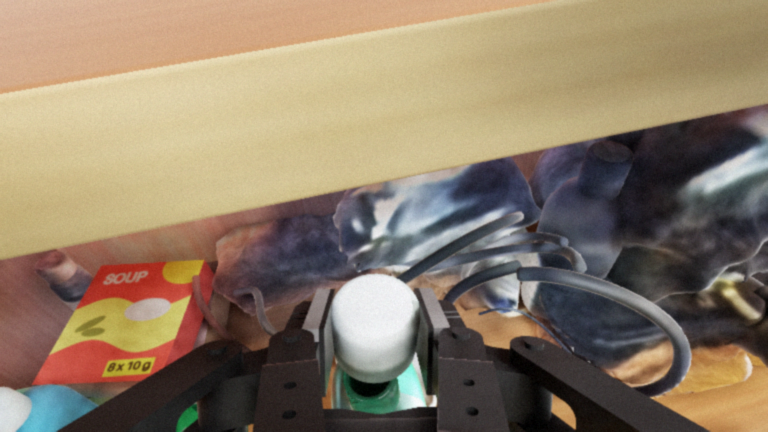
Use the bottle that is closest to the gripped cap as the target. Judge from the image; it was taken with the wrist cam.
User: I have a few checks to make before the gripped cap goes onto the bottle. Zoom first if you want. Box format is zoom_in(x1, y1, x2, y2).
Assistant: zoom_in(300, 230, 470, 400)
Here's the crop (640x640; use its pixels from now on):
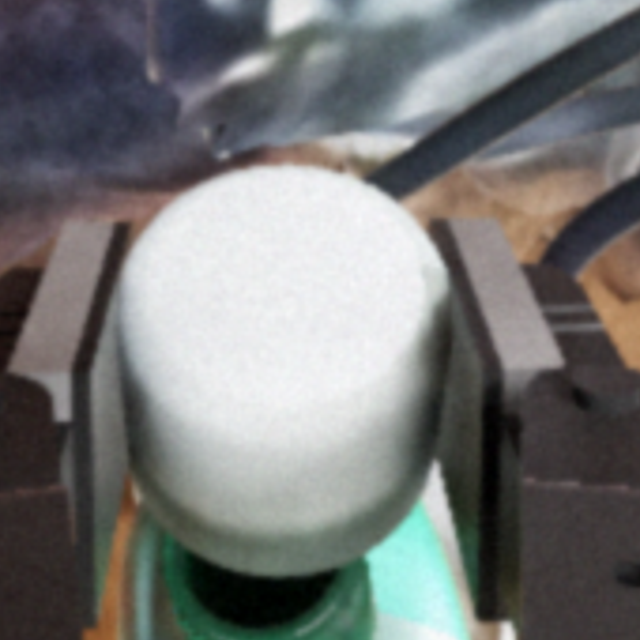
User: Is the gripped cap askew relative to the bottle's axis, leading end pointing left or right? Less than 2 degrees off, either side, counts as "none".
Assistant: left
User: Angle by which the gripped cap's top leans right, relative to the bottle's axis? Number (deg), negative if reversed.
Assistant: +7
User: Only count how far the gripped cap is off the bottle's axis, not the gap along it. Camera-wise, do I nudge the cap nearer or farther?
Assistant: nearer
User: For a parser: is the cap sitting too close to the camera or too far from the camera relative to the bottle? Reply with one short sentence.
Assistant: It is too far from the camera.
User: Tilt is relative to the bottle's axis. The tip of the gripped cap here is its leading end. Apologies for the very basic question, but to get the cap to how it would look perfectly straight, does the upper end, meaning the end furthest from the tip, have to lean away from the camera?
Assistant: No
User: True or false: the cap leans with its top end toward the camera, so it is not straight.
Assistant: False
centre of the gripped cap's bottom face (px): [281, 426]
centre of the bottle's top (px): [261, 544]
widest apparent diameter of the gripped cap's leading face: 310 px
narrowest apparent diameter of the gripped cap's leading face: 278 px
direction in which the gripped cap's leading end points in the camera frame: [-0.03, 0.75, 0.66]
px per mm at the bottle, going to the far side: 8.9
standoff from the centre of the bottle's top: 0.0229 m
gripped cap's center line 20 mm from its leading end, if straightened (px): [260, 320]
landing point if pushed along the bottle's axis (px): [301, 525]
